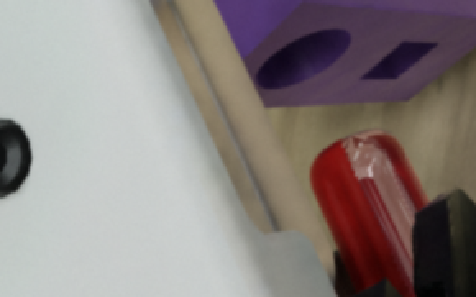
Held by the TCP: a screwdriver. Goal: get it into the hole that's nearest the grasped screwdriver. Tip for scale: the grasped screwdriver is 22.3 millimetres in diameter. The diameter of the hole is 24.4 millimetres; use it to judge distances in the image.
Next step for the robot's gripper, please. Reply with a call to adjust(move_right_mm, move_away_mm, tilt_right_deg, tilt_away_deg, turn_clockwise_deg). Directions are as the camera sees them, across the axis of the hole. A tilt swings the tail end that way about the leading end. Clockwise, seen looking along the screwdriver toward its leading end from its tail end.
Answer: adjust(0.2, 0.0, 3, 1, 0)
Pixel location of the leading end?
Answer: (347, 144)
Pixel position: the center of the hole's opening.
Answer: (304, 59)
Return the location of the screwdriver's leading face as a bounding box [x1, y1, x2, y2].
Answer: [308, 123, 385, 165]
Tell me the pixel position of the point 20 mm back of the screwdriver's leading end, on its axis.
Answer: (385, 227)
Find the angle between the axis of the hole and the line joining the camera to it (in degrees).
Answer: 68°
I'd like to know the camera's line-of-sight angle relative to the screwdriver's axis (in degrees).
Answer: 73°
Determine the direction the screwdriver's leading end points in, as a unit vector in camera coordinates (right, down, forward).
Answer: [-0.39, -0.81, 0.43]
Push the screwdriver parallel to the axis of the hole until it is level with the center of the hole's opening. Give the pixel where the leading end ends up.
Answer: (303, 60)
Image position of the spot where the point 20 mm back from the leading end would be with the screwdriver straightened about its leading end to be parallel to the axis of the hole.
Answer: (389, 226)
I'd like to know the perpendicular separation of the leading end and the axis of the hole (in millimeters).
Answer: 0 mm
